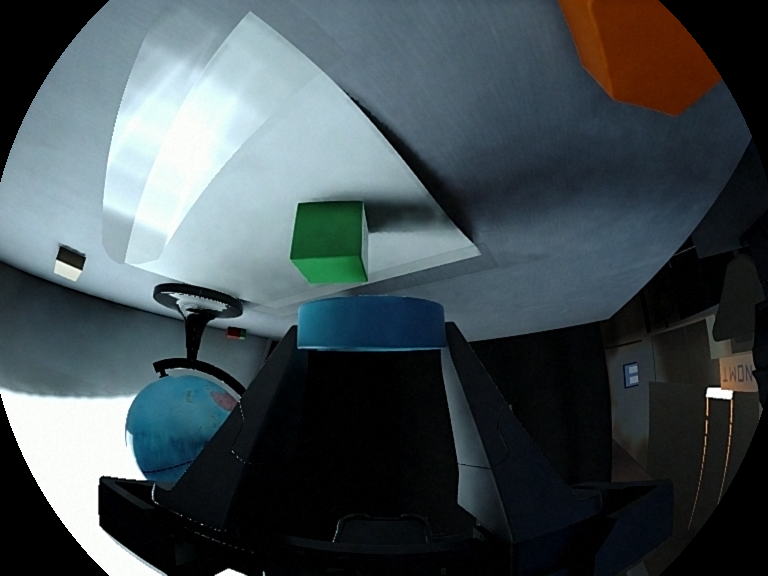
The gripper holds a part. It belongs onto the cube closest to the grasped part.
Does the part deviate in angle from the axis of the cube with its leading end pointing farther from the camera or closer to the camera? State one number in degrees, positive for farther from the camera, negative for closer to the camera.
-4.7
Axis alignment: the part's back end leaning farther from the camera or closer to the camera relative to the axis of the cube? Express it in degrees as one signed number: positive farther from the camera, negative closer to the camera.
4.7
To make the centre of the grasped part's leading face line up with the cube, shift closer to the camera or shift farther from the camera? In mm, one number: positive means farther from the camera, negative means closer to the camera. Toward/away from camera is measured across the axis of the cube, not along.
6.4
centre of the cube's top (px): (331, 272)
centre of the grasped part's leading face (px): (371, 310)
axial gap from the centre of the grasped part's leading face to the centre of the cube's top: 16.6 mm
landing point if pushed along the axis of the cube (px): (371, 267)
